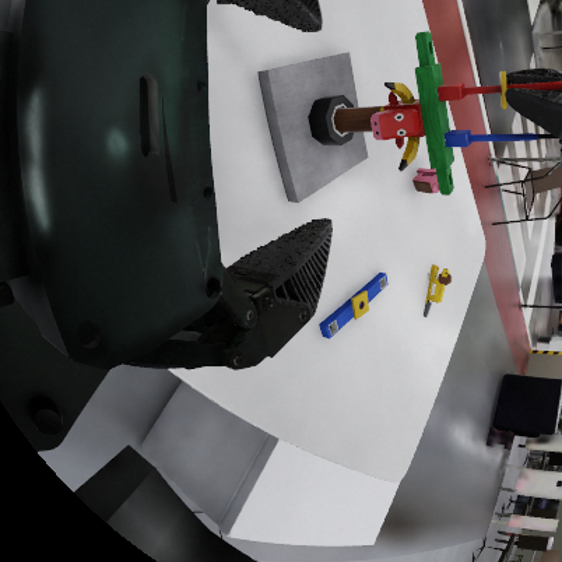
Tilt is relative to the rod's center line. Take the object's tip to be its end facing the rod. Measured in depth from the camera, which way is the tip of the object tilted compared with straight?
Toward the camera
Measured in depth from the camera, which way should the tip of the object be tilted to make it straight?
Away from the camera
